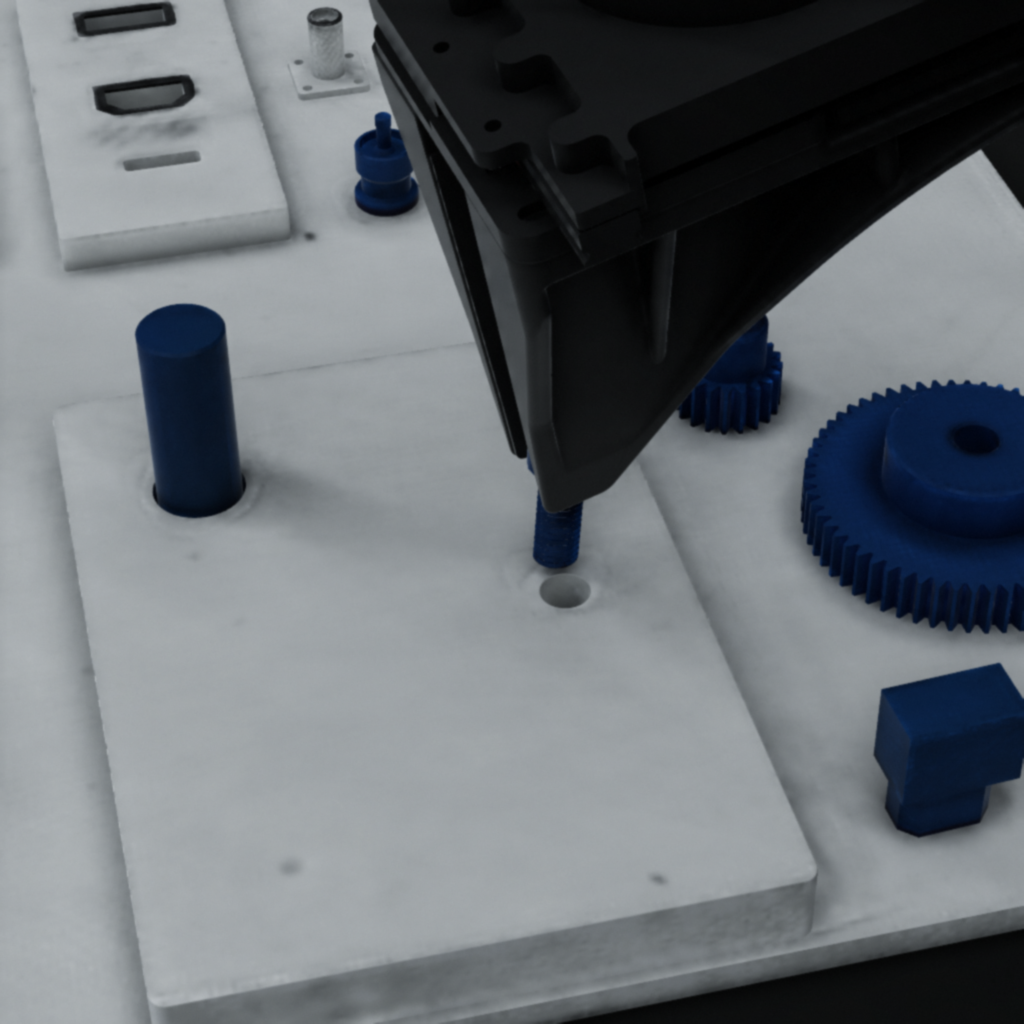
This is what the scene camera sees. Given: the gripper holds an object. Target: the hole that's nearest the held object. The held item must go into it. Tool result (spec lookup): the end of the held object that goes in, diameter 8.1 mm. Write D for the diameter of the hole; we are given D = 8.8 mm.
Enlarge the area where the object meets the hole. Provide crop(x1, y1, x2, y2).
crop(460, 490, 620, 650)
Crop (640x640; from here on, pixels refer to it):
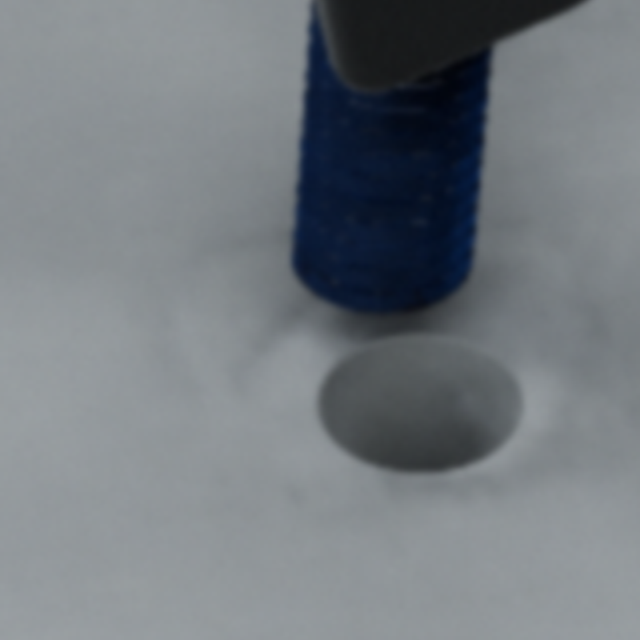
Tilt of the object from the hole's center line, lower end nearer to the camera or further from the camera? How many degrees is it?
2° nearer
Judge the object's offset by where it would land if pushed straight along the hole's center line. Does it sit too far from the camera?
Yes.
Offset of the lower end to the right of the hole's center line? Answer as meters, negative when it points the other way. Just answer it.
-0.0017
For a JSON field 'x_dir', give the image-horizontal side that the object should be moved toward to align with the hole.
right
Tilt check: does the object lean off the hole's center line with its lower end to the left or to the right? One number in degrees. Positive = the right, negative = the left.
-4
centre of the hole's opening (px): (420, 401)
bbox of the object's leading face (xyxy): [291, 202, 473, 318]
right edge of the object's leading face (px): (474, 264)
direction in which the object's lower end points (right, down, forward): [-0.05, 0.78, 0.62]
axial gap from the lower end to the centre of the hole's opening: 0.0024 m
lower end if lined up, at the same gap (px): (420, 360)
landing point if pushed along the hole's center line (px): (382, 300)
